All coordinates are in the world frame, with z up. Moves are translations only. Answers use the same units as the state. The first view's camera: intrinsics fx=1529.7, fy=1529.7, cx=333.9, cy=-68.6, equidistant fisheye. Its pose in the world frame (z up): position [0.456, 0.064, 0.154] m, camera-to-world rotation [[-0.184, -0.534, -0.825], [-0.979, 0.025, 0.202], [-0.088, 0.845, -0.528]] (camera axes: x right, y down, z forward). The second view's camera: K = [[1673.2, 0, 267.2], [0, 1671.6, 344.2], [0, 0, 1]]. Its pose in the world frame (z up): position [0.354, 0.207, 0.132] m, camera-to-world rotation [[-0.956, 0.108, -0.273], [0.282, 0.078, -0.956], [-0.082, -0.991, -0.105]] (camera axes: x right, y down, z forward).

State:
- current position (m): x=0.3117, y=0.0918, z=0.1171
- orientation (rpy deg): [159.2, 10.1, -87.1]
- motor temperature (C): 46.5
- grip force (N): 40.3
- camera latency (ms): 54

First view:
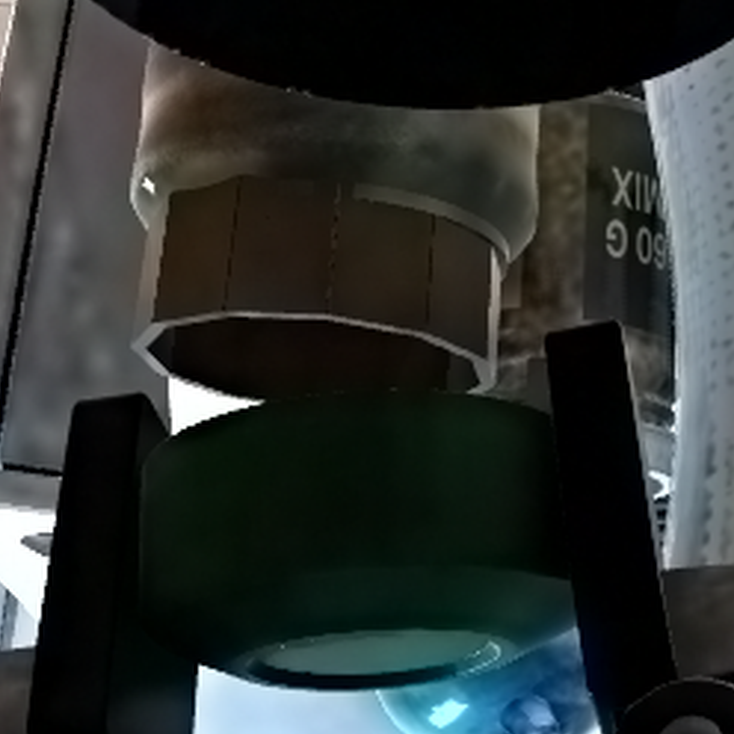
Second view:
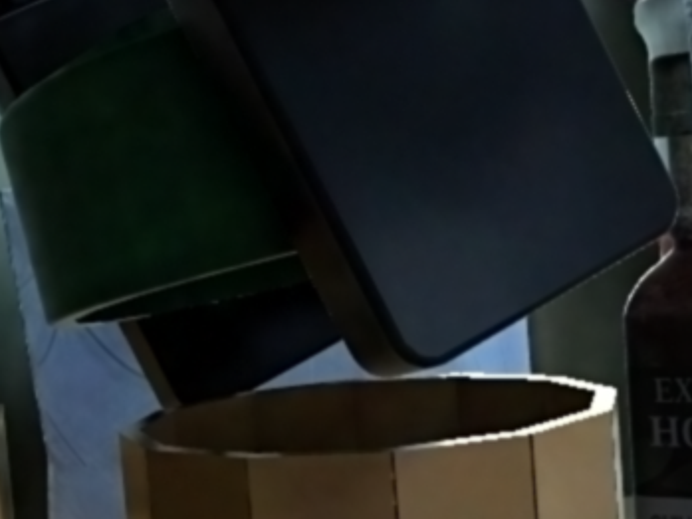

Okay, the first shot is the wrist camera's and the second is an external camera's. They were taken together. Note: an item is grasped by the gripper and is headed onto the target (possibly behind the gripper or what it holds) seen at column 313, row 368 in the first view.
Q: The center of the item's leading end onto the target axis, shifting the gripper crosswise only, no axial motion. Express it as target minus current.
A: x=-0.0008, y=0.0057, z=0.0000
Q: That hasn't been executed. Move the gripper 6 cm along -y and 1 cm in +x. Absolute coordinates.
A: x=0.3217, y=0.0318, z=0.1171
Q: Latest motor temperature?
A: 46.5 C
